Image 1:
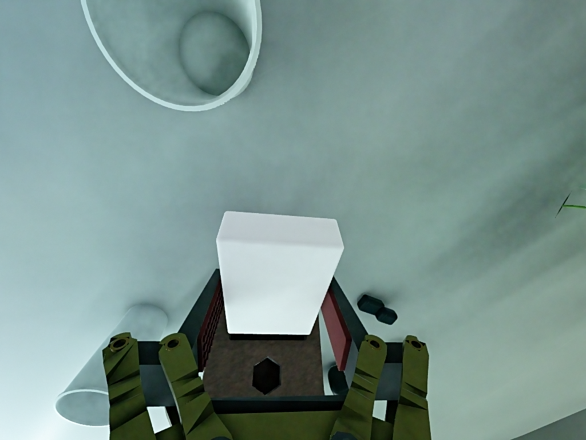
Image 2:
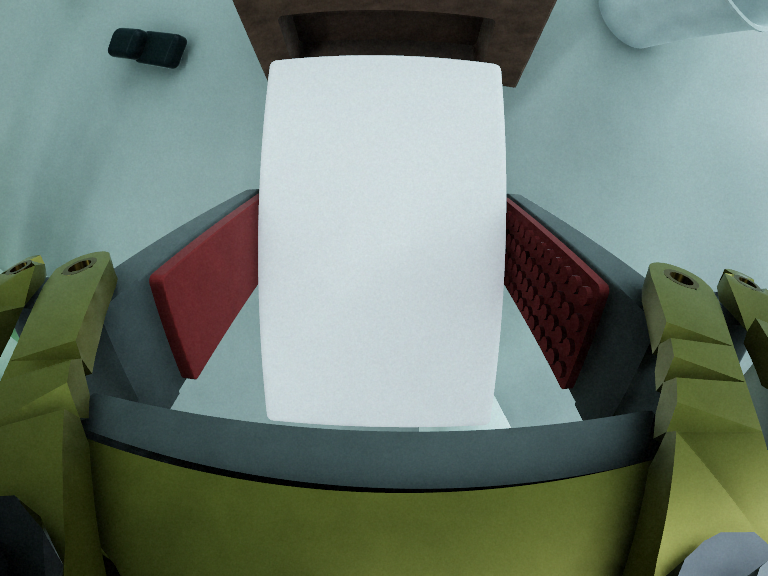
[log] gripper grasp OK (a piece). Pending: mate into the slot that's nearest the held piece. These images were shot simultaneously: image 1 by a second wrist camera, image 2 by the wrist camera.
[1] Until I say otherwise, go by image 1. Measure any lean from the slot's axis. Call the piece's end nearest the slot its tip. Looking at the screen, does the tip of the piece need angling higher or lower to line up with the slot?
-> Higher
